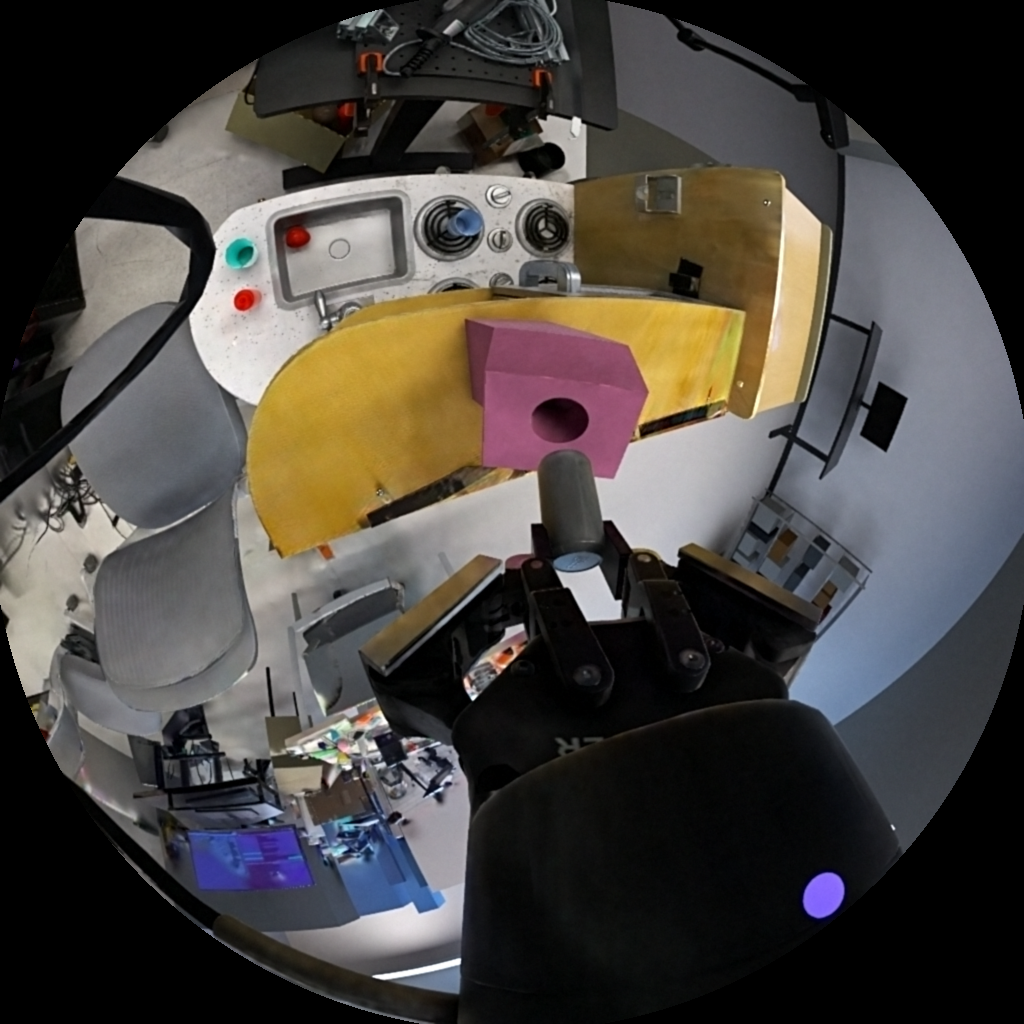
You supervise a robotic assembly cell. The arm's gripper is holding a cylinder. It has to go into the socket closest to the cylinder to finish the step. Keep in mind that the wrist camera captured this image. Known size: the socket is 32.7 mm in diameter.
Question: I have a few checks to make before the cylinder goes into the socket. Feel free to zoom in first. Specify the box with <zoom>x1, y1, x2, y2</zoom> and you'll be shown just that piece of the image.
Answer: <zoom>400, 300, 700, 600</zoom>
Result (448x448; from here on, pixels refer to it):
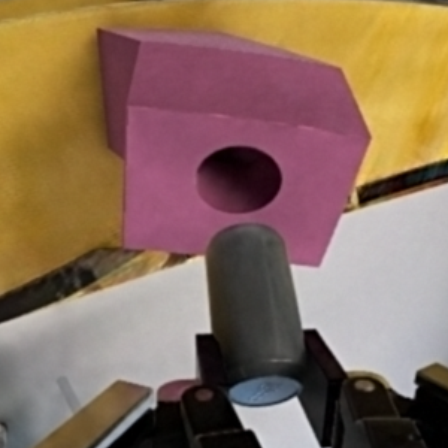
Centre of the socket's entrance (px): [238, 181]
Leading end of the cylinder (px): [244, 247]
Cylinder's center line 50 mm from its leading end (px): [262, 379]
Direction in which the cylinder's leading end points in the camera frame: [-0.03, -0.85, 0.52]
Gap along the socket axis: 27.2 mm
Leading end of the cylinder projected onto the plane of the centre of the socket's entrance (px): [241, 197]
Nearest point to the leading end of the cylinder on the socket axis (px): [241, 231]
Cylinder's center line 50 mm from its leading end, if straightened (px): [251, 371]
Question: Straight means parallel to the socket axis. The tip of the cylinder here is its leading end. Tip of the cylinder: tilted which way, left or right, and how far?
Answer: 3.8° to the left
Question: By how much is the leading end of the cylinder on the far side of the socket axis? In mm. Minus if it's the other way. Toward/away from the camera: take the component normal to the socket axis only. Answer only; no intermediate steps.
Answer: +7.9
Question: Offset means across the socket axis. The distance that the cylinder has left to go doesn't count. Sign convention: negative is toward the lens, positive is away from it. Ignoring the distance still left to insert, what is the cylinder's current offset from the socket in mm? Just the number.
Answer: 7.9
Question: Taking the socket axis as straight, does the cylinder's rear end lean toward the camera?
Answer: No
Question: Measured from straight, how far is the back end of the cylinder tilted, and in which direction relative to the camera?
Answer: 6.0°, away from the camera
